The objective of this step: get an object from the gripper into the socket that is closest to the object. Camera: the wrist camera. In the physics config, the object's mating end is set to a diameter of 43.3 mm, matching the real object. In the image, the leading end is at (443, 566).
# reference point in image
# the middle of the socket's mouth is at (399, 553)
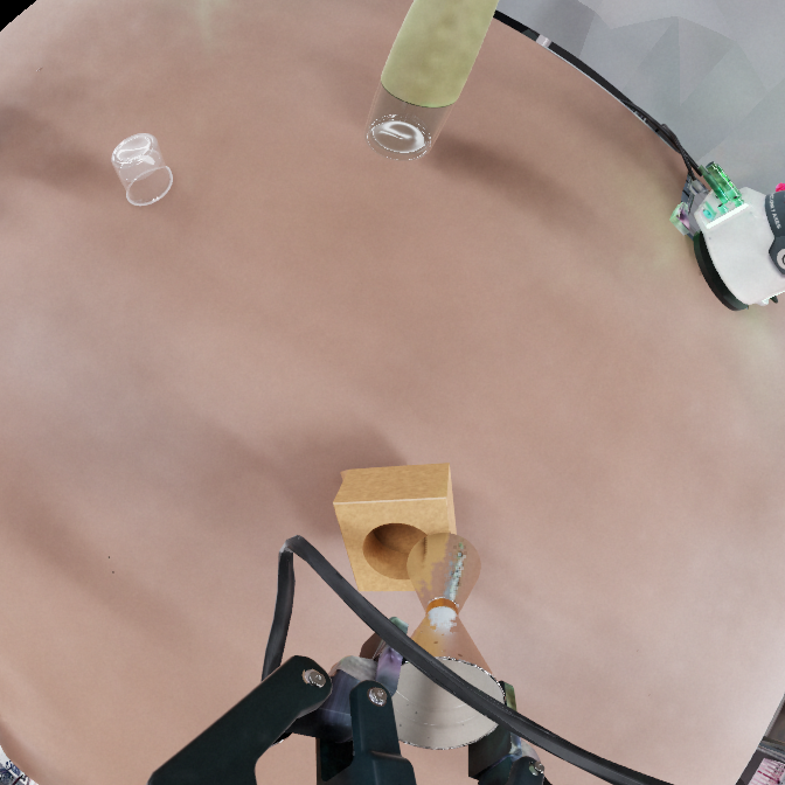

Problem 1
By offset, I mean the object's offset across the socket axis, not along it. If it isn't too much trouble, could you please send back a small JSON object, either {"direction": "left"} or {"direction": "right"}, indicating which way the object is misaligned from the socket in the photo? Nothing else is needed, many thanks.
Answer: {"direction": "right"}
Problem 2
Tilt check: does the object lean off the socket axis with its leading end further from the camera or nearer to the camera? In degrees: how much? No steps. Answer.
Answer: further, 17°
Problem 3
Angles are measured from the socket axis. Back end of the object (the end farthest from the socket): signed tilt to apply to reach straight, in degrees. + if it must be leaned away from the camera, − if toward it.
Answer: 17°
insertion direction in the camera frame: [0.11, -0.52, 0.85]
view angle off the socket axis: 42°
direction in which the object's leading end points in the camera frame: [0.08, -0.26, 0.96]
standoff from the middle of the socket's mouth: 7.1 mm
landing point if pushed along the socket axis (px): (444, 558)
